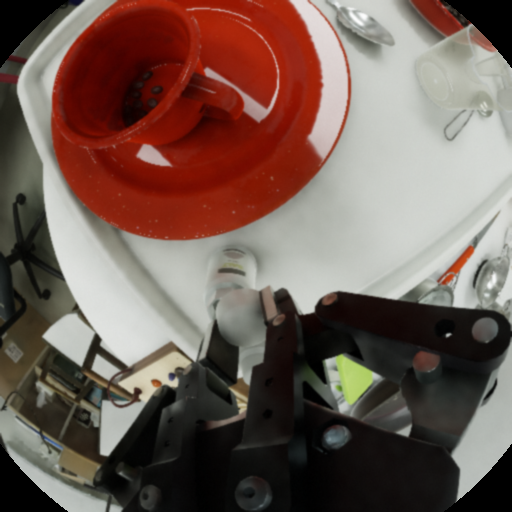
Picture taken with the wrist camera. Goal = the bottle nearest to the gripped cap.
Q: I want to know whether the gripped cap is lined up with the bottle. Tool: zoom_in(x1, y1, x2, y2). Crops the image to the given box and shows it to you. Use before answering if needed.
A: zoom_in(200, 240, 320, 360)
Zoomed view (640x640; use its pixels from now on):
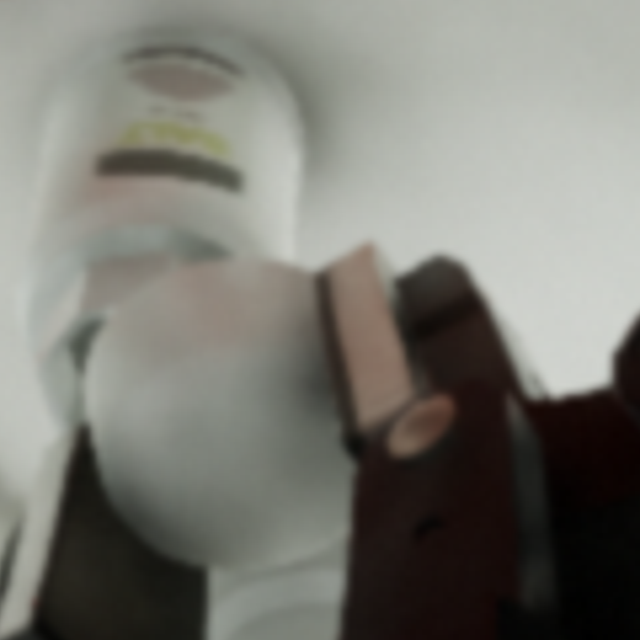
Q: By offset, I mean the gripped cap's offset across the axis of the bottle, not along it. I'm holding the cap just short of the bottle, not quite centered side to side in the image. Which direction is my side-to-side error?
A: Rightward.
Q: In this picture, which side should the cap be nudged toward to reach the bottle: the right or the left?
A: It should be nudged toward the left.
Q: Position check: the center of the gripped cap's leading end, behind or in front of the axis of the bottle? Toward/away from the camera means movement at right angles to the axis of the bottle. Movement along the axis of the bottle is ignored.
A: In front
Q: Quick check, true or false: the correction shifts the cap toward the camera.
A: False
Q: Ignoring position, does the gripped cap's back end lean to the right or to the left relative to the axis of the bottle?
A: Right
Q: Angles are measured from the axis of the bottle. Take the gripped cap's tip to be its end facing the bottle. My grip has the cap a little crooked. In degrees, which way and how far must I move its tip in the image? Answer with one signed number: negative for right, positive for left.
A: -5.8°
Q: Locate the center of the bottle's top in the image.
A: (144, 390)
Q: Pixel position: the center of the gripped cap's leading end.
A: (234, 386)
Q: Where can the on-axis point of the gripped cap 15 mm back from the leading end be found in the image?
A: (250, 477)
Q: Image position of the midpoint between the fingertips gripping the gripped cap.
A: (258, 413)
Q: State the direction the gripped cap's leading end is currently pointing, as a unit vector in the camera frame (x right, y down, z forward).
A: [-0.15, -0.38, 0.91]
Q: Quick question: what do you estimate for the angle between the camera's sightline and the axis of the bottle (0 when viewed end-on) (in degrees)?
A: 37.9°
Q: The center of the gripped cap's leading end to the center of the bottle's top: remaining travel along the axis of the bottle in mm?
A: 10.9 mm
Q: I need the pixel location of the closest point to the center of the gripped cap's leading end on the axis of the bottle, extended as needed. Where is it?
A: (138, 449)
